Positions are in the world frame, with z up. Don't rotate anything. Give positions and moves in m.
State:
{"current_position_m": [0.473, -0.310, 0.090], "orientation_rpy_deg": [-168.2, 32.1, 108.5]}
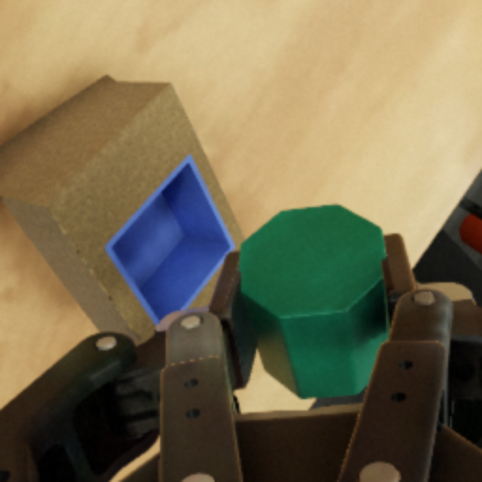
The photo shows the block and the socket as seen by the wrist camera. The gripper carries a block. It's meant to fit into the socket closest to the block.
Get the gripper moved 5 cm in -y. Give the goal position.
[0.473, -0.360, 0.090]
